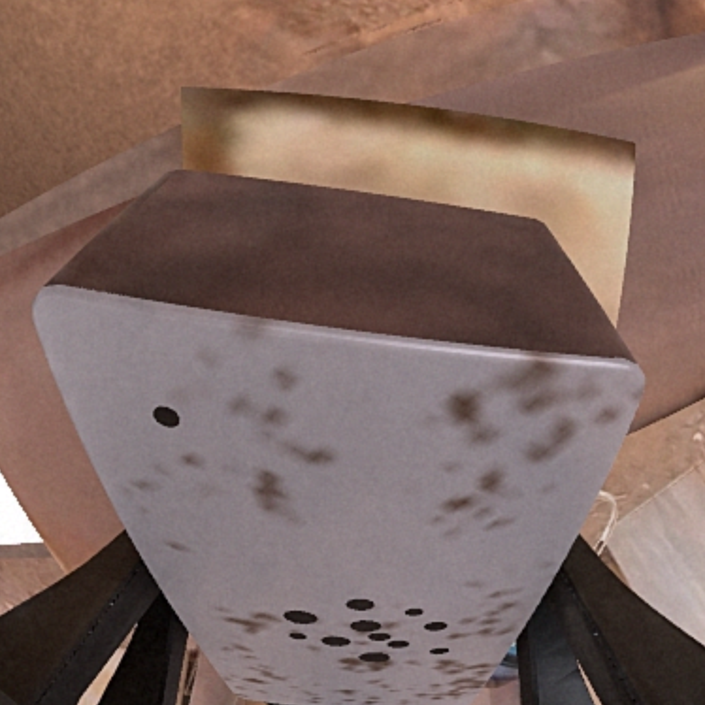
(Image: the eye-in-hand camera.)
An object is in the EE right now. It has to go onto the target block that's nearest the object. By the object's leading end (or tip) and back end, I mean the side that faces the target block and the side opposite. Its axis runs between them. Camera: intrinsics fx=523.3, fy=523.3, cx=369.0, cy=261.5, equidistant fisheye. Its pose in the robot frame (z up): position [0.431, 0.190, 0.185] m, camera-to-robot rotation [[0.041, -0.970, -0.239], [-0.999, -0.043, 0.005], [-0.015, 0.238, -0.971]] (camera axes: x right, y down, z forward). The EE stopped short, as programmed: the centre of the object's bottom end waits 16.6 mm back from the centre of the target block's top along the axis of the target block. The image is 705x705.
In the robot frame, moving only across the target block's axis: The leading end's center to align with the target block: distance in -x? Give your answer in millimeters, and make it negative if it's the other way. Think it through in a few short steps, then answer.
Move right ≈ 11.5 mm, along [0.06, -1.00, 0.00]
Move away from the camera ≈ -6.7 mm, along [-1.00, -0.06, 0.00]
x: 11.5 × 0.06 + -6.7 × -1.0 = 7.4 mm
Final answer: -7.4
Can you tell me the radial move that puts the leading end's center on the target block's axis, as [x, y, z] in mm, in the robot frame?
[7.3, -11.1, 0.0]
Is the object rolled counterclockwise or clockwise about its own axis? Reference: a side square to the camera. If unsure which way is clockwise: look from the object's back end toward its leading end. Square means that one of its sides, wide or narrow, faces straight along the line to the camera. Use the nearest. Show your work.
Across its leading end, its midline runs from (212, 462) to (498, 471)
Square to the camera, that would run from (211, 459) to (497, 474)
So it's rolled about 2° counterclockwise
Final answer: counterclockwise
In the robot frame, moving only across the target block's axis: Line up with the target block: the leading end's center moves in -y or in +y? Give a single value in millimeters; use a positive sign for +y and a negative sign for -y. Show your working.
Move right ≈ 11.5 mm, along [0.06, -1.00, 0.00]
Move away from the camera ≈ -6.7 mm, along [-1.00, -0.06, 0.00]
y: 11.5 × -1.0 + -6.7 × -0.06 = -11.1 mm
Final answer: -11.1
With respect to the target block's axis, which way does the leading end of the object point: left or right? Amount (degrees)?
0°
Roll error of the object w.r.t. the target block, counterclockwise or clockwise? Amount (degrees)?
clockwise, 1°
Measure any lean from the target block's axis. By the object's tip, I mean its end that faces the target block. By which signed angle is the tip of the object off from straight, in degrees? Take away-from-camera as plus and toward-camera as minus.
-13°
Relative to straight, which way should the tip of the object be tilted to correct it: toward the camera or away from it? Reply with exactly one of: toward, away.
away
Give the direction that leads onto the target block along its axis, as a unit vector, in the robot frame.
[0.00, 0.00, -1.00]
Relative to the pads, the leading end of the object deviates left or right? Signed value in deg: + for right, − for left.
-1
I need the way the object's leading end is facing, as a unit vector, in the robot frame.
[0.23, 0.01, -0.97]
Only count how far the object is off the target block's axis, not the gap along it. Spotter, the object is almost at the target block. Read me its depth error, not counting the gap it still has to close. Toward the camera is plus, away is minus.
-6.7 mm
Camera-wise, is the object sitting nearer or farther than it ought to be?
farther
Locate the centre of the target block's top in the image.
(405, 406)
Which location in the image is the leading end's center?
(354, 472)
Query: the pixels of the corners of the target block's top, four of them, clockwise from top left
(179, 93), (637, 105), (552, 591), (234, 591)
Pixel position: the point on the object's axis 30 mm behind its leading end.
(348, 599)
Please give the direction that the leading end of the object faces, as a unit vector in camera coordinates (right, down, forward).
[0.02, -0.46, 0.89]
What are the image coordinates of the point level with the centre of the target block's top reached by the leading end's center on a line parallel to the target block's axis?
(357, 430)
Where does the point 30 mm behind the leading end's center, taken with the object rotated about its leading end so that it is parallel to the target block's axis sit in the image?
(347, 577)
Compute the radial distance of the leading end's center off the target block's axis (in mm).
13.3 mm
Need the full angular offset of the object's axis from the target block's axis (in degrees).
13°
